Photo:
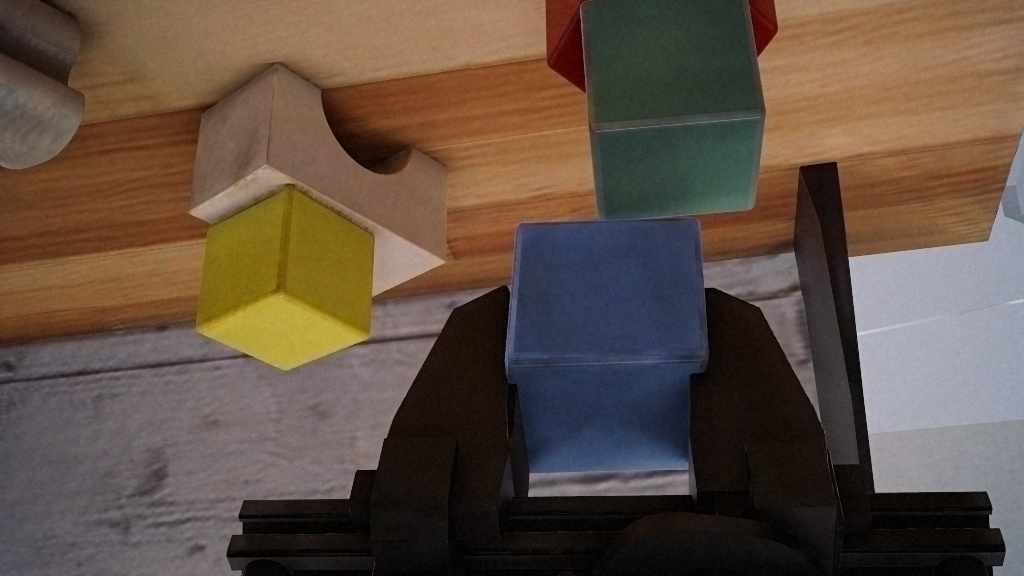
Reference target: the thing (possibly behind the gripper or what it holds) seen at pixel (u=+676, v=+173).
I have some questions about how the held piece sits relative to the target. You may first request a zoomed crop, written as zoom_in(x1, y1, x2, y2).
zoom_in(350, 0, 910, 560)
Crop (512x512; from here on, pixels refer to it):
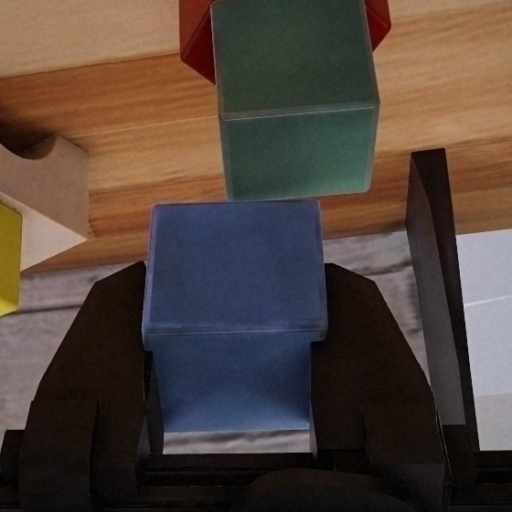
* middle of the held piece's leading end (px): (233, 255)
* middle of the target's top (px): (298, 158)
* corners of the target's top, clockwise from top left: (218, 117), (383, 105), (368, 194), (223, 205)
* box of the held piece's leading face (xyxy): [151, 194, 319, 309]
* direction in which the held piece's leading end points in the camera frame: [0.00, -0.73, 0.68]
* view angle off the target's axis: 56 deg

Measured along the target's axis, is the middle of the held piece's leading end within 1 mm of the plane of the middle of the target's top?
no
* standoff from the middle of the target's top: 20 mm
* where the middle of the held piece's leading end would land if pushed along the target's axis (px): (227, 165)

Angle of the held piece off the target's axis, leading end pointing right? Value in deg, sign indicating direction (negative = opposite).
-1

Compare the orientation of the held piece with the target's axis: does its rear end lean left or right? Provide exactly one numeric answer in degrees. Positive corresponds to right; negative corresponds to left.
1

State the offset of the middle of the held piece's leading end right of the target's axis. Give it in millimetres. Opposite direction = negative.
-13

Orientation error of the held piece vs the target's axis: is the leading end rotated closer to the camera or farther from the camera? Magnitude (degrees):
farther, 14 deg

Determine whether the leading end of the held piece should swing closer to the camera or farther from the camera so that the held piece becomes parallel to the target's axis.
closer

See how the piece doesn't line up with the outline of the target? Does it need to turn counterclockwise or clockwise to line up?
counterclockwise

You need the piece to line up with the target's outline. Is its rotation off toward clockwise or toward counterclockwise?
It's off toward clockwise.

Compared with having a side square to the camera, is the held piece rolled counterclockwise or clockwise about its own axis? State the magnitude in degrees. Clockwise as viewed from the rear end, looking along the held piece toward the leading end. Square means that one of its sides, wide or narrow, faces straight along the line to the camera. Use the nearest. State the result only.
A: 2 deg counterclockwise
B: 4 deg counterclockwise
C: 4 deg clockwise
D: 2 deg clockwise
C
